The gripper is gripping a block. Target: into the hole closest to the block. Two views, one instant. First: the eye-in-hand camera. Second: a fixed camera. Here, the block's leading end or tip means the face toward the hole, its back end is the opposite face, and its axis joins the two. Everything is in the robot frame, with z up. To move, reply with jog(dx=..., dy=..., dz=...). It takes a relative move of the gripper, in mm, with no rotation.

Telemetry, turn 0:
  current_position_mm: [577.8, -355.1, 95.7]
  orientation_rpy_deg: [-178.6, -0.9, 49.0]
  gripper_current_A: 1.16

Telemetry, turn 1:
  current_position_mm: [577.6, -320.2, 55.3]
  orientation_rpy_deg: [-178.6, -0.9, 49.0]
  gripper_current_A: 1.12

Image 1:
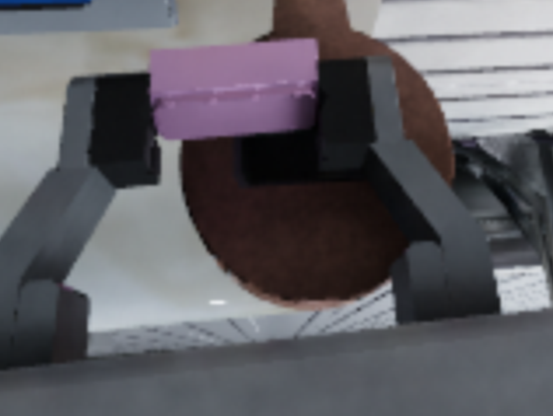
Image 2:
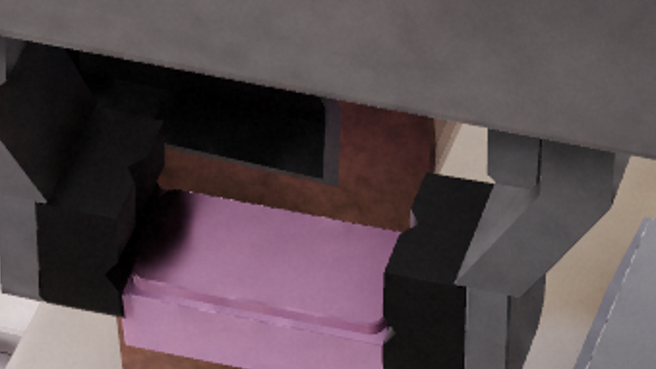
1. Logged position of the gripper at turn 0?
[577.8, -355.1, 95.7]
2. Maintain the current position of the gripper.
jog(dx=0.0, dy=0.0, dz=0.0)
